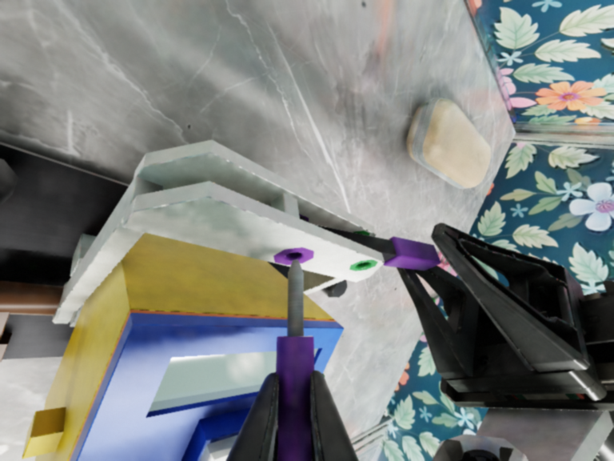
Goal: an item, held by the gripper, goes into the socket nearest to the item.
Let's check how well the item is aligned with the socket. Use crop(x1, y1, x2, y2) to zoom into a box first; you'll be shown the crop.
crop(230, 210, 360, 340)
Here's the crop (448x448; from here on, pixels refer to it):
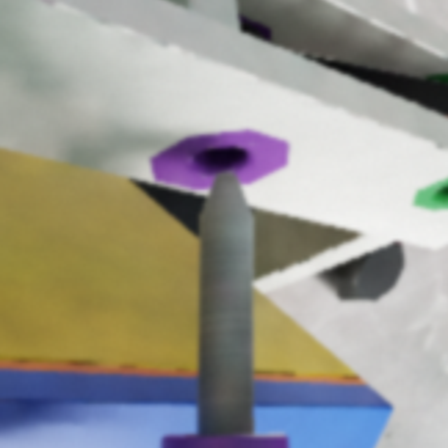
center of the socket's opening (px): x=221, y=161

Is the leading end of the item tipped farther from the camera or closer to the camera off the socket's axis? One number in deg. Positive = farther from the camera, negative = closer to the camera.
-8

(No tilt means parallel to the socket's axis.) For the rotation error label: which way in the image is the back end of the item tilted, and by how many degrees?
Left, 7°
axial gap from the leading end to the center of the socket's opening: 4 mm
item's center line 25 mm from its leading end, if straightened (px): x=254, y=397
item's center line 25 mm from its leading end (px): x=225, y=402

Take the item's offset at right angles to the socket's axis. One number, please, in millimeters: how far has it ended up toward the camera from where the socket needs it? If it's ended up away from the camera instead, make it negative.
+6 mm
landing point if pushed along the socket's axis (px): x=222, y=142
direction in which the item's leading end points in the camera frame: [-0.01, -0.93, 0.36]
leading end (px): x=226, y=174
